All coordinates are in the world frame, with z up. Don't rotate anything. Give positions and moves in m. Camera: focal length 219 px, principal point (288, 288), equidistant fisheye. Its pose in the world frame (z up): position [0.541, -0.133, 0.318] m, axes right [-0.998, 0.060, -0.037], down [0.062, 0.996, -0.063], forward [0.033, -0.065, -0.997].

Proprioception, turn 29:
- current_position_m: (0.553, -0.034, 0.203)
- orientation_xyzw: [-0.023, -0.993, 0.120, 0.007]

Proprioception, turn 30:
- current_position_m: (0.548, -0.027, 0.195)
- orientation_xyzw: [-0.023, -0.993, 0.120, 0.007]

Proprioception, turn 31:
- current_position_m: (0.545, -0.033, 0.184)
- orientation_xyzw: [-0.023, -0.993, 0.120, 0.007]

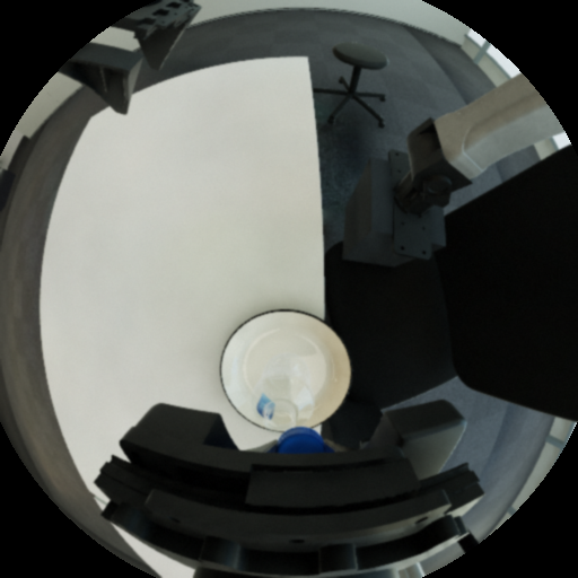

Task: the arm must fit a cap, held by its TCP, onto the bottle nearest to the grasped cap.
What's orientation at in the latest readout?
[-0.023, -0.993, 0.120, 0.007]

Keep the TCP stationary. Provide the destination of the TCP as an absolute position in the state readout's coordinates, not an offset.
(0.545, -0.033, 0.184)

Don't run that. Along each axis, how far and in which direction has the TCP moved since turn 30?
(-0.003, -0.006, -0.011)

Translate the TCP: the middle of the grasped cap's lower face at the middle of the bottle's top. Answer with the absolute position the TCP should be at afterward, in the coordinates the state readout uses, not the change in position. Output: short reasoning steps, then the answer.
Now at (0.545, -0.033, 0.184)
Move by (0.017, 0.000, -0.035)
x: 0.545 + 0.017 = 0.562
y: -0.033 + 0.000 = -0.033
z: 0.184 - 0.035 = 0.149
Answer: (0.562, -0.033, 0.149)
